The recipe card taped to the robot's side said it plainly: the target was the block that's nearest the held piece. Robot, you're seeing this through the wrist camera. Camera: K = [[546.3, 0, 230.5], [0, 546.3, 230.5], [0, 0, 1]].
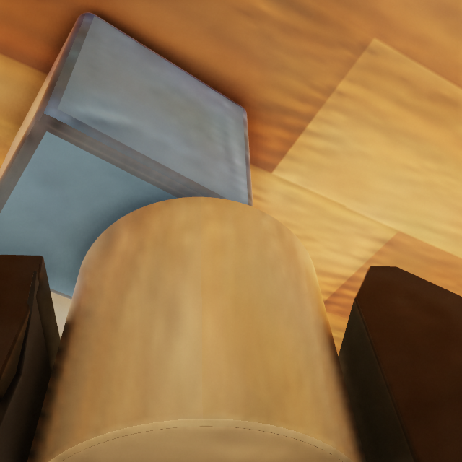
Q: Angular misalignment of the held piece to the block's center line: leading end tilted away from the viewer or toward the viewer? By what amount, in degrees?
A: 8 deg away
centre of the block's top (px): (103, 243)
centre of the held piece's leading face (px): (198, 293)
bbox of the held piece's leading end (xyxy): [79, 193, 315, 371]
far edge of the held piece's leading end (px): (183, 370)
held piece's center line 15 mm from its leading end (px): (198, 392)
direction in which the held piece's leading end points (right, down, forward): [-0.05, -0.59, 0.81]
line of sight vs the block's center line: 47 deg
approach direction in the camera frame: [-0.02, -0.70, 0.72]
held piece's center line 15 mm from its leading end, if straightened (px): (194, 404)
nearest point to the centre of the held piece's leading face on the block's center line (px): (93, 291)
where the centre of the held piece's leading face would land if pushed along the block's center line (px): (200, 246)
